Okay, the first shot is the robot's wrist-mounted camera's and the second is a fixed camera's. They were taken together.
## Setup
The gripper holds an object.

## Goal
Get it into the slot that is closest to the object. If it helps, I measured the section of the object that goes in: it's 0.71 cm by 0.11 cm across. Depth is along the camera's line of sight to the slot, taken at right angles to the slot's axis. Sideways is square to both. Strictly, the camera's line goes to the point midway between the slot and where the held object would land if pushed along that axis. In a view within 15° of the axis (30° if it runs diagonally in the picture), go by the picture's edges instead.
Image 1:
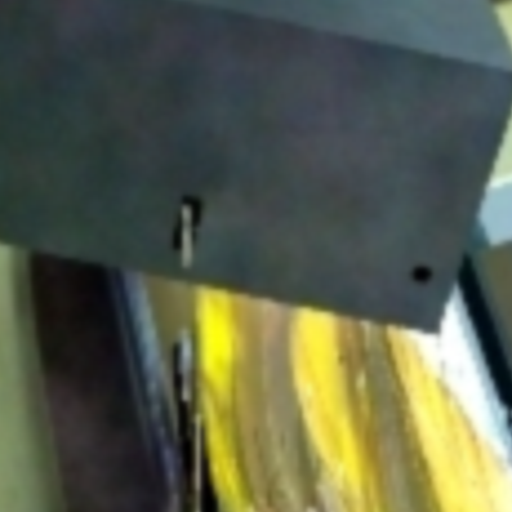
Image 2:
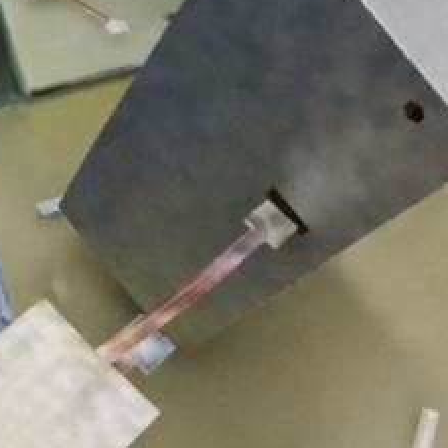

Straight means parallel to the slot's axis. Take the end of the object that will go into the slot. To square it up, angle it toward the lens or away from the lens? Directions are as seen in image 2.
Toward the lens
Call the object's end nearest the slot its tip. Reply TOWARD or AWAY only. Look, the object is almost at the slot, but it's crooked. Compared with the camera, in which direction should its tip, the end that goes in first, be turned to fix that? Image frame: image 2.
TOWARD
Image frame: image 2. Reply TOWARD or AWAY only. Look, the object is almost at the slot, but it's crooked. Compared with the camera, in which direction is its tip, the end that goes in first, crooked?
AWAY
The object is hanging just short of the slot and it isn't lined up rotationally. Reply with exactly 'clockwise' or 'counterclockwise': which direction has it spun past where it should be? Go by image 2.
counterclockwise
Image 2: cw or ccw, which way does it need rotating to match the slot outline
cw
